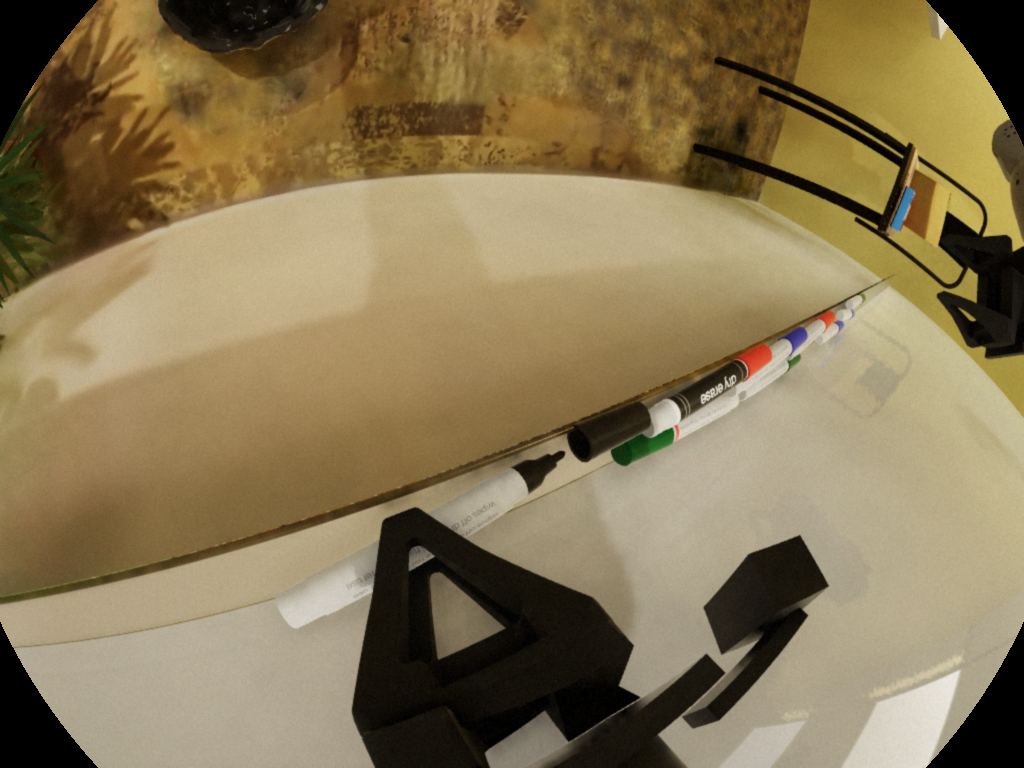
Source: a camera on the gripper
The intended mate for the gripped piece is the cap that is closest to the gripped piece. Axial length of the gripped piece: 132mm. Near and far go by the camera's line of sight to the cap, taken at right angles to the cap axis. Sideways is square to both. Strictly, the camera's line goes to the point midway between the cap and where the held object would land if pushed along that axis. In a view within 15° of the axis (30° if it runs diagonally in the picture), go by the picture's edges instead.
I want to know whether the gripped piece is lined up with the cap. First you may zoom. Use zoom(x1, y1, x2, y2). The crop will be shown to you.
zoom(490, 400, 600, 510)
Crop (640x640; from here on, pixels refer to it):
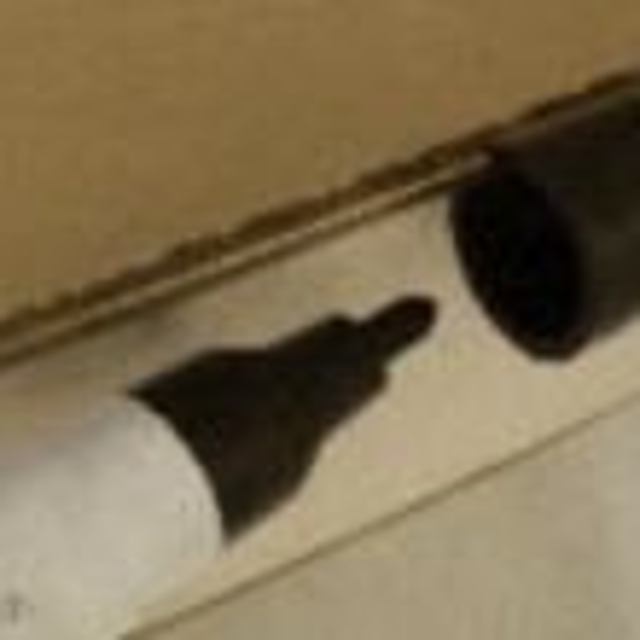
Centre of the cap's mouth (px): (520, 254)
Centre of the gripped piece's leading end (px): (431, 305)
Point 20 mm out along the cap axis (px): (303, 349)
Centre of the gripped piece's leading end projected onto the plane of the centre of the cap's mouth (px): (481, 283)
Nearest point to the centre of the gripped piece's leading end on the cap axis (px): (469, 276)
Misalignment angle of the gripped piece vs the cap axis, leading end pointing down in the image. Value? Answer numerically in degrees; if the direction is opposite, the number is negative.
-8.2
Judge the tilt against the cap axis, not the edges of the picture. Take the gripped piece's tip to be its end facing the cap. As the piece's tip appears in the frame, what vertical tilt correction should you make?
Tip tilted down
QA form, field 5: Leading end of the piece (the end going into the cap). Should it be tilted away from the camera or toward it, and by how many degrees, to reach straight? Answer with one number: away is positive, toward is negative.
-2.1°
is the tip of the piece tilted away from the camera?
yes
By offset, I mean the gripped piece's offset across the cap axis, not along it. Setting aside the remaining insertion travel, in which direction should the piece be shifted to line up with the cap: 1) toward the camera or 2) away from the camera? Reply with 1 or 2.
1
